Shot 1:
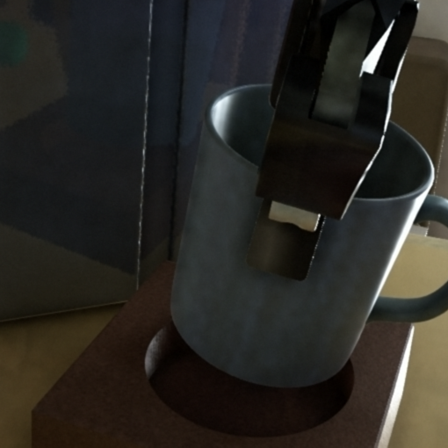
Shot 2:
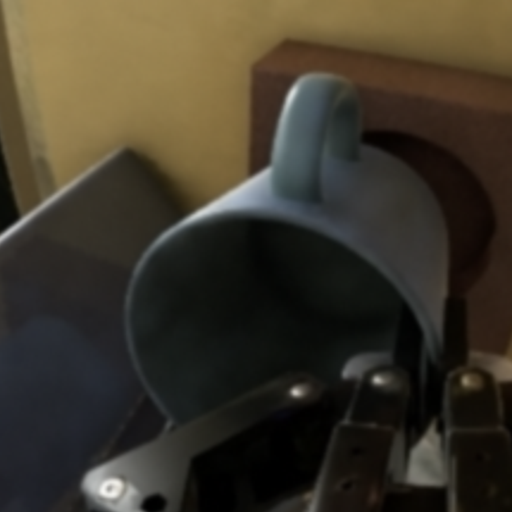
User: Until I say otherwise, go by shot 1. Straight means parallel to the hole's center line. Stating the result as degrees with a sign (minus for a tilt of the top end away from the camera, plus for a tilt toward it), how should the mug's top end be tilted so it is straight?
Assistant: -4°
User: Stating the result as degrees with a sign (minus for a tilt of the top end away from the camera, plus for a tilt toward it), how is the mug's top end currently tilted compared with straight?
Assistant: +4°
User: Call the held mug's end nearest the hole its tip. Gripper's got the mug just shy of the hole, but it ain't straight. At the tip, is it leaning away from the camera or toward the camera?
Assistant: Away
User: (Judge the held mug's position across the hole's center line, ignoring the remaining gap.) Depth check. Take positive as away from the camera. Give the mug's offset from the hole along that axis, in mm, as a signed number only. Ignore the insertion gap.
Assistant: +13.9
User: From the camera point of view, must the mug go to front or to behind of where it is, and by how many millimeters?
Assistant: To front, 13.9 mm
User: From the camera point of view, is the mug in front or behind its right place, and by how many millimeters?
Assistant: Behind, 13.9 mm
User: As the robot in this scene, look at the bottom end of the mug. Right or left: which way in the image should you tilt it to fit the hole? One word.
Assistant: right
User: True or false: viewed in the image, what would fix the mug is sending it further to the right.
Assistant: False
